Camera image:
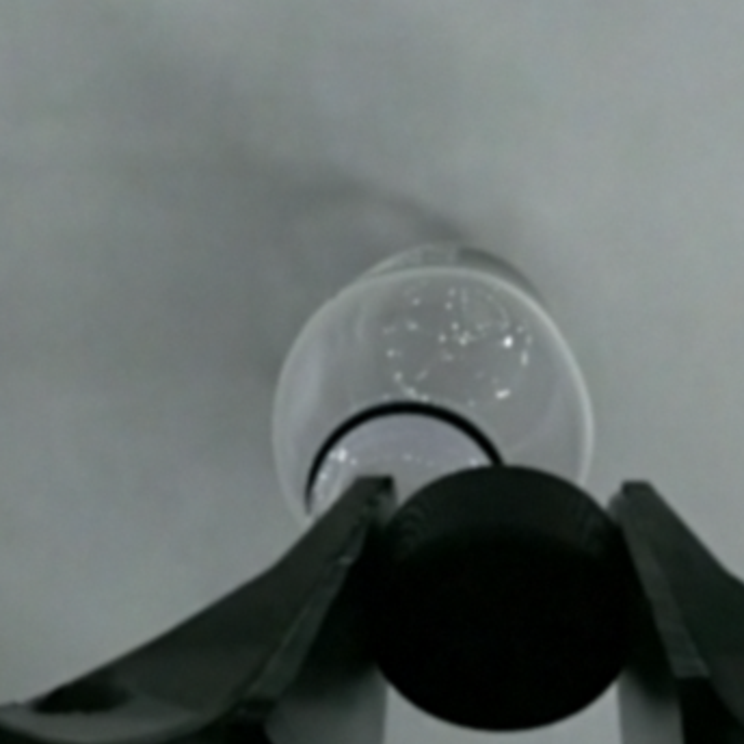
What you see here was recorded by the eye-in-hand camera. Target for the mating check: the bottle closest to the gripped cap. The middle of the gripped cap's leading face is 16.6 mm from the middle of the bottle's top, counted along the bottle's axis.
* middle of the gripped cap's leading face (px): [501, 569]
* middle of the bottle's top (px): [400, 536]
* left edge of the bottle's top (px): [309, 521]
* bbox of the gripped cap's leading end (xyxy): [377, 463, 625, 663]
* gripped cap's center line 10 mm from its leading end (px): [500, 620]
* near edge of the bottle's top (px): [412, 448]
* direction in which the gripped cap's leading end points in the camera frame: [-0.01, -0.36, 0.93]
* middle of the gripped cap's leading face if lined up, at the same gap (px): [387, 581]
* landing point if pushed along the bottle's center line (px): [502, 525]
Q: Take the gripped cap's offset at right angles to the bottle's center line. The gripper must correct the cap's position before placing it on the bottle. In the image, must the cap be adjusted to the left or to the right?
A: To the left
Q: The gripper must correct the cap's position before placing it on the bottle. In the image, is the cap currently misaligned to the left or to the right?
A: To the right
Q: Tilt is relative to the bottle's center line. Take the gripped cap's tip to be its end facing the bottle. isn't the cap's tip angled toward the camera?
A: yes
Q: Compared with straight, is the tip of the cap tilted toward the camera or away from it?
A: The tip is tilted 14° toward the camera.
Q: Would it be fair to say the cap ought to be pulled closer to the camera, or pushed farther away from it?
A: pushed
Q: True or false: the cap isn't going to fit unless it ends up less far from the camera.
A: False
